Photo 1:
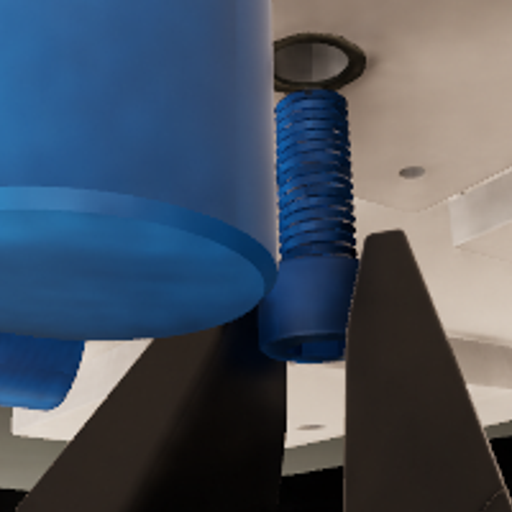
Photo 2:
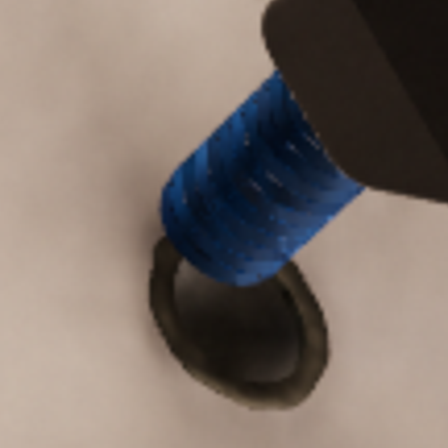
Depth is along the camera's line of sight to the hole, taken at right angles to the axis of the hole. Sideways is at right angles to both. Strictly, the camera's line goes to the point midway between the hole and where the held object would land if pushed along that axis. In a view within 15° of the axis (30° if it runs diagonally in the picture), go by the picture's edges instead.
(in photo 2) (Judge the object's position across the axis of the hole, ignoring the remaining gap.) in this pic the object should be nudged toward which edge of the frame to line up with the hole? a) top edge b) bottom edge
b
